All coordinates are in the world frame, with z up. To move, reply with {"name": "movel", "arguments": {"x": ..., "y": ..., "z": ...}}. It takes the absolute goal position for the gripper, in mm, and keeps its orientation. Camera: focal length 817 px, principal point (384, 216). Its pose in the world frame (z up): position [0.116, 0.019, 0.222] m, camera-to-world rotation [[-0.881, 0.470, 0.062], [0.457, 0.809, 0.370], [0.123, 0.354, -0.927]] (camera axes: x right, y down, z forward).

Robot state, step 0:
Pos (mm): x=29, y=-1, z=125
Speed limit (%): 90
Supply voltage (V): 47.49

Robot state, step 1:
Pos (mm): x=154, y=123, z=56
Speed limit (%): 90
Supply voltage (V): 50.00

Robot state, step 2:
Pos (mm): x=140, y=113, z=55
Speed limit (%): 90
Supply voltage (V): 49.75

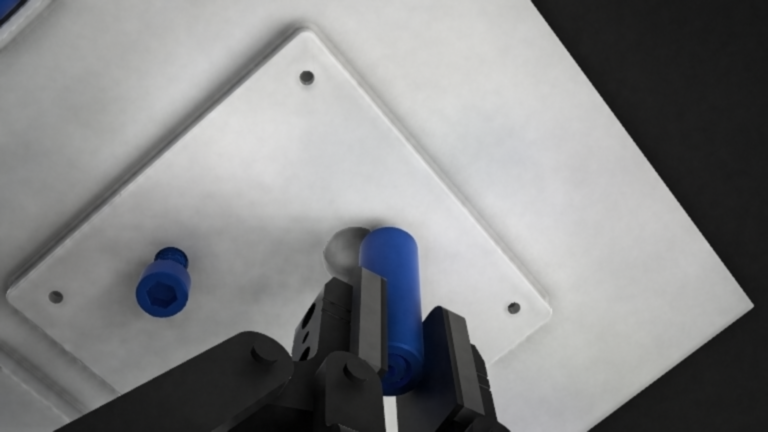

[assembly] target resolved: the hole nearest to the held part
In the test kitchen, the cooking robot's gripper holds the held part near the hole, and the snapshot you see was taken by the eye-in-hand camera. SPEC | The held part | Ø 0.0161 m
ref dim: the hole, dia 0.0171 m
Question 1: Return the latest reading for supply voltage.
49.75 V
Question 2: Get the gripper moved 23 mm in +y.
{"name": "movel", "arguments": {"x": 140, "y": 136, "z": 55}}
